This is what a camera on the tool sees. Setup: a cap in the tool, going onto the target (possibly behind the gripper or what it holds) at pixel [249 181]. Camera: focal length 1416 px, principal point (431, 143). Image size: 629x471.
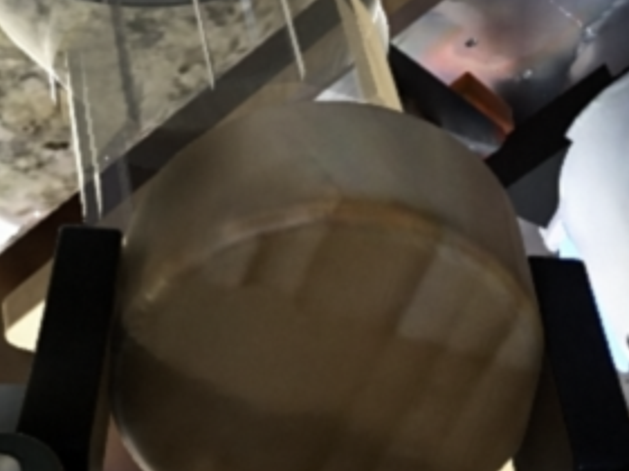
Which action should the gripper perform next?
Swing the cap's back end 8 deg right and 22 deg away from the camera, pivoting on its leading end. Shift the cap 7 mm left. Then slide it straight on.
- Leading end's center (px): (325, 267)
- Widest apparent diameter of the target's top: 332 px
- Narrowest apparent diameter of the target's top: 190 px
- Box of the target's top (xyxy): [83, 72, 408, 271]
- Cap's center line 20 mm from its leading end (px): (328, 375)
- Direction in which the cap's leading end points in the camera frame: [-0.08, -0.54, 0.84]
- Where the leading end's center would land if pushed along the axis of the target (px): (301, 170)
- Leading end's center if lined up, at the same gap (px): (271, 279)
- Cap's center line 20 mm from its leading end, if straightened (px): (361, 409)
